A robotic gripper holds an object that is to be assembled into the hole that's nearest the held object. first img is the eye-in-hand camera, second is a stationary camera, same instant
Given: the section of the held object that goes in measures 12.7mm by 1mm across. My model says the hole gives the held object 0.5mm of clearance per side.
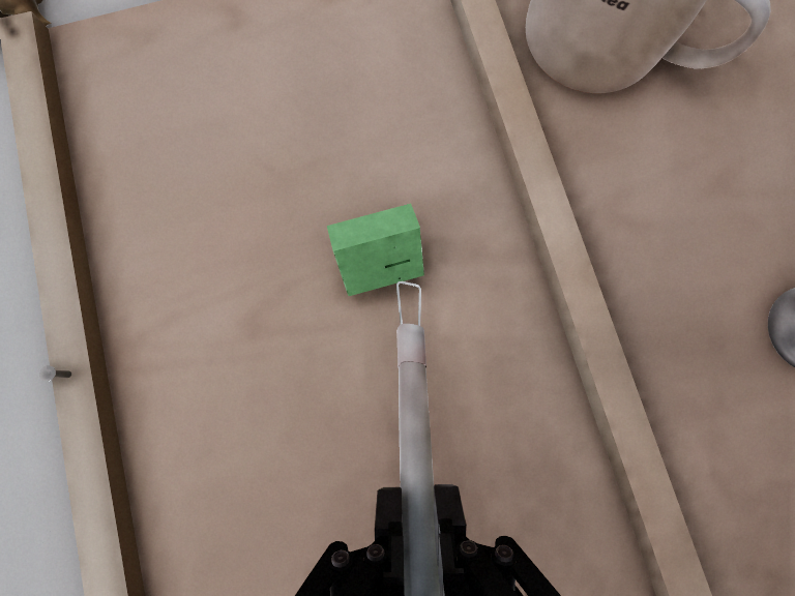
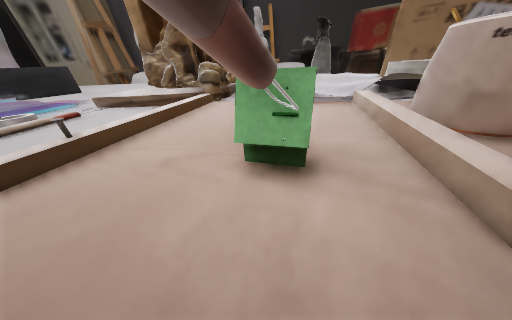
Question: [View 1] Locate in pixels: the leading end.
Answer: (408, 282)
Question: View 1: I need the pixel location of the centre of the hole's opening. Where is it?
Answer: (397, 263)
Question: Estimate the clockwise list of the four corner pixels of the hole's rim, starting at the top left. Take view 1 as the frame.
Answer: (383, 266), (410, 258), (410, 261), (384, 268)
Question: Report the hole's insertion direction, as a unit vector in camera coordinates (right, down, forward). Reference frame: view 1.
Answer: [-0.26, -0.80, 0.54]
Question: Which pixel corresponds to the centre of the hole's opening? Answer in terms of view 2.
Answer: (285, 114)
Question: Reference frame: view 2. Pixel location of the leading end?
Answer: (287, 105)
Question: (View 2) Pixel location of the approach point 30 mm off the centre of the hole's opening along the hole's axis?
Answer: (277, 102)
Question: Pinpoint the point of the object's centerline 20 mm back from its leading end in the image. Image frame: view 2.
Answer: (269, 85)
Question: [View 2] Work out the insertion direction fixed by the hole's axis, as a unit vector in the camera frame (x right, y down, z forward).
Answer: [0.27, -0.14, 0.95]
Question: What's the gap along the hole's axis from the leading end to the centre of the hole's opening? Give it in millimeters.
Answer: 14.4 mm
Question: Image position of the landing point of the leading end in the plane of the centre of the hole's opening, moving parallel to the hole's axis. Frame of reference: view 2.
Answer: (289, 110)
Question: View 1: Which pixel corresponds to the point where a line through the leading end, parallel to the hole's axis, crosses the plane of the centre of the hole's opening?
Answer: (401, 260)
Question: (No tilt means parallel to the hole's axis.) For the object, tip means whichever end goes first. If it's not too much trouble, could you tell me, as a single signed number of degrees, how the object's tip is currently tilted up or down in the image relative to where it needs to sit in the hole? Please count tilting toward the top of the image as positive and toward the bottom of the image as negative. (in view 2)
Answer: -8°
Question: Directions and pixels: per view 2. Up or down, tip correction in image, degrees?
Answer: Up 8°
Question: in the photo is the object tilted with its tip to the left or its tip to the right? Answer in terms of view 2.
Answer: right
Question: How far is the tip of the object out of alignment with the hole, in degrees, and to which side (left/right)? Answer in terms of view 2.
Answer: 13 degrees, right
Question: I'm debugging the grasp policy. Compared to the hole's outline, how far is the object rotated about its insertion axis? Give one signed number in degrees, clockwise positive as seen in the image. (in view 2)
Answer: 24°
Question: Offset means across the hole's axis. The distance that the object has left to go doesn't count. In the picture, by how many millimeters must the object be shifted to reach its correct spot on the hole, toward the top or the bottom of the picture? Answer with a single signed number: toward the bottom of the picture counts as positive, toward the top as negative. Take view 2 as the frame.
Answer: +1.9 mm
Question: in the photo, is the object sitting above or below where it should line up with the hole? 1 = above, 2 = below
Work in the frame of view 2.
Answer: 1
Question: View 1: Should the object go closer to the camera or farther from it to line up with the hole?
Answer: Farther
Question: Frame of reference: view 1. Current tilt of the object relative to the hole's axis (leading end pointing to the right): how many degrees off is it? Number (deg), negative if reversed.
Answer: +12
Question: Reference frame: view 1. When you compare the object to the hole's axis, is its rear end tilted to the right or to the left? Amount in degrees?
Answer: 12 degrees left
